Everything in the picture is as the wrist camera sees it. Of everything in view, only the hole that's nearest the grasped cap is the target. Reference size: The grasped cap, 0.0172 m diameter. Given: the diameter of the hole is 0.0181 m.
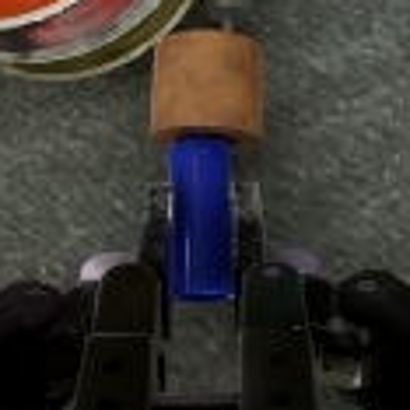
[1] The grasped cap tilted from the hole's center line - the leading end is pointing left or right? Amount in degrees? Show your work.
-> Leading end at (198, 148)
30 mm back along its center line: (202, 258)
If it were straight, that would be at (194, 259)
The difference has a component of 7.5 px right
At about 3.86 px/mm, that's 7.5 / 3.86 = 1.9 mm
Its back end leans asin(1.9 / 30) = 4° that way, so its leading end points left
=> Left, 4 deg
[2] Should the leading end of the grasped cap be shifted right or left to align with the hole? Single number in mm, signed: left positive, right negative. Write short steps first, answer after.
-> Leading end at (198, 148), hole at (206, 141)
Gap along the axis ≈ 1.5 mm
Pushed straight in, it lands at (198, 143)
Its miss has a component of 7.5 px left
Scale that way ≈ 3.73 px/mm
Offset = 7.5 / 3.73 = 2.0 mm
=> -2.0
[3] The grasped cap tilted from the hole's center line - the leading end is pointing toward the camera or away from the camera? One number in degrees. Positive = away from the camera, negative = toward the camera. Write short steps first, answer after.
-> If it were straight, the grasped cap would be seen about 75° from end-on
It's seen about 70° from end-on
Its back end leans 75 - 70 = 5° toward the camera, so its leading end points away from the camera
=> 5
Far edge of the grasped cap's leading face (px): (198, 158)
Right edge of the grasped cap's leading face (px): (230, 147)
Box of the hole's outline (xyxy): [172, 132, 240, 149]
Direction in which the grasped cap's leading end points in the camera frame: [-0.02, -0.94, 0.33]
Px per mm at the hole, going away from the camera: 1.0
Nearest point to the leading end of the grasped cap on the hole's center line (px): (206, 146)
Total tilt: 6 deg
